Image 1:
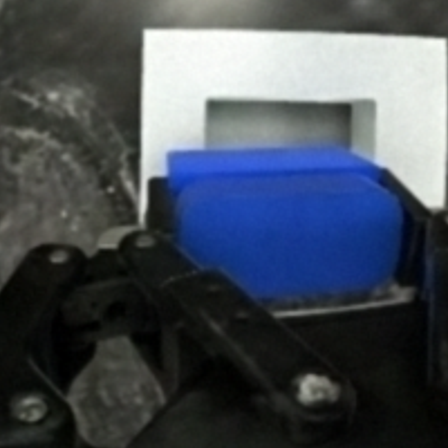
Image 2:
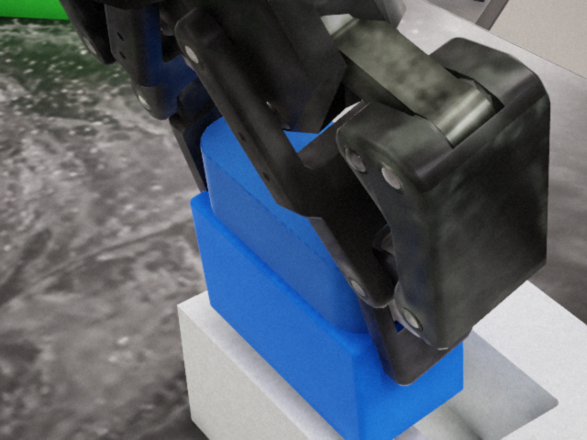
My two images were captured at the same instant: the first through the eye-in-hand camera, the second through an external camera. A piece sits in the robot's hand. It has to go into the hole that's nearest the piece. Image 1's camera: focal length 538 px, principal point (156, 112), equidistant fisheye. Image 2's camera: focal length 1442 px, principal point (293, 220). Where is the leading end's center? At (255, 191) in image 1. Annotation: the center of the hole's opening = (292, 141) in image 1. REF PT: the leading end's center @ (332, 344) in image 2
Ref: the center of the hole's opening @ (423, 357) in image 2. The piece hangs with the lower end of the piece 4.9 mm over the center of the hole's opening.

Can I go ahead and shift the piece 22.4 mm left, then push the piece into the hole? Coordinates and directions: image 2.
No. That move goes the wrong way. Tilt the piece's rear end 2° right and 8° farther from the camera, pivoting on its leading end. Turn it 2° clockwise, as seen from its rear end. Shift the piece 22.4 mm right. Then slide it straight in.
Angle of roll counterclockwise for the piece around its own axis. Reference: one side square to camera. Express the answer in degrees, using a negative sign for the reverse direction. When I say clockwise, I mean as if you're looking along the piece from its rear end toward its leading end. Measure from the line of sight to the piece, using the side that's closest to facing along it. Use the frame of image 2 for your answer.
34
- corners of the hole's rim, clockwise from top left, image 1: (205, 95), (376, 99), (373, 186), (203, 184)
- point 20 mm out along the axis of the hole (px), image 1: (301, 143)
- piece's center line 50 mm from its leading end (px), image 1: (288, 236)
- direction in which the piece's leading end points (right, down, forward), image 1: [0.00, -0.10, 1.00]
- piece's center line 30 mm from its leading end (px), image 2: (323, 263)
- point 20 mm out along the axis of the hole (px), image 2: (424, 297)
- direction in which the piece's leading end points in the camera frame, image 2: [0.09, 0.69, 0.72]
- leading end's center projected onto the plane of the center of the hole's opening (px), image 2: (333, 358)
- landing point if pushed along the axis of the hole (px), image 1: (254, 190)
